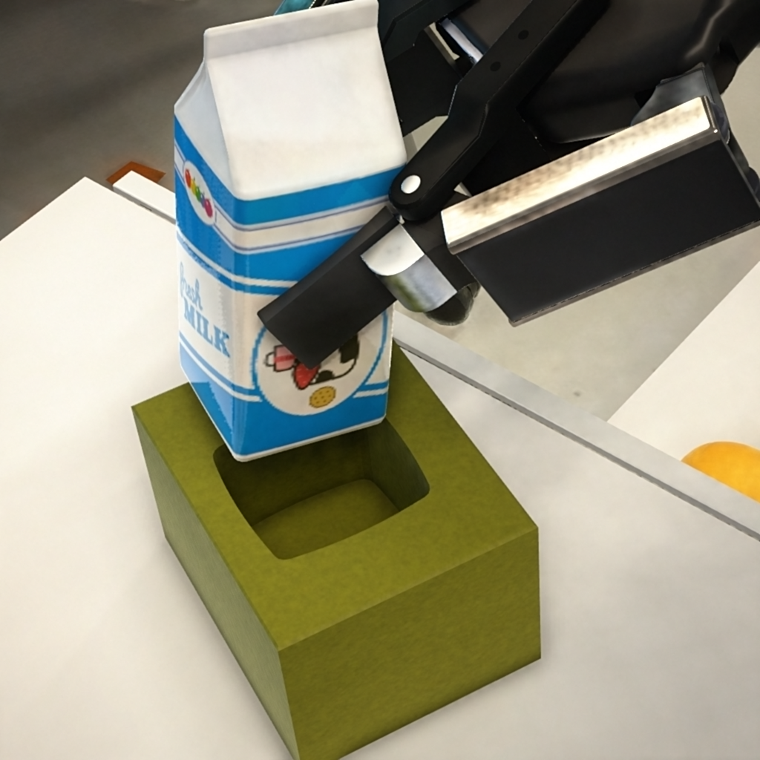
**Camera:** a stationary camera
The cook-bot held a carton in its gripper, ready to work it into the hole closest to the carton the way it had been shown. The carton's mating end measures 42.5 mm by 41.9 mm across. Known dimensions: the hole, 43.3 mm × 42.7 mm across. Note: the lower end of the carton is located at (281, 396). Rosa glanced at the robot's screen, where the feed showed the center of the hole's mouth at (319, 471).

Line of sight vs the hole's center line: 40°
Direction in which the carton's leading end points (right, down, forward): [-0.06, 0.75, 0.66]
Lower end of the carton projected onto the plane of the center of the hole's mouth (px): (283, 408)
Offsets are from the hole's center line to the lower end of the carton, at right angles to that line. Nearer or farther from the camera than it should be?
farther
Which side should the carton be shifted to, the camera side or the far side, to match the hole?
The camera side, 22.0 mm.
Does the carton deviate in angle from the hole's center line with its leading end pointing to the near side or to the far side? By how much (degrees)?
4° to the near side
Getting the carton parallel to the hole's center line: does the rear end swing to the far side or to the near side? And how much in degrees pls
4° to the near side
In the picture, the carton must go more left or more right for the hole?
More right
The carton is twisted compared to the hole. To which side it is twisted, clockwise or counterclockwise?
Clockwise
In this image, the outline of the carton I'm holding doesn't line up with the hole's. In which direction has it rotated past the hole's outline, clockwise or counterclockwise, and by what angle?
Clockwise, 2°.
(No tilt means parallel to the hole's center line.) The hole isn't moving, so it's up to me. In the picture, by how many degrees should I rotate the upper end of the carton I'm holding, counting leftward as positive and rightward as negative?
8°
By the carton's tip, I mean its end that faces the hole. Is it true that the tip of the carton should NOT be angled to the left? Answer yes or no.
yes
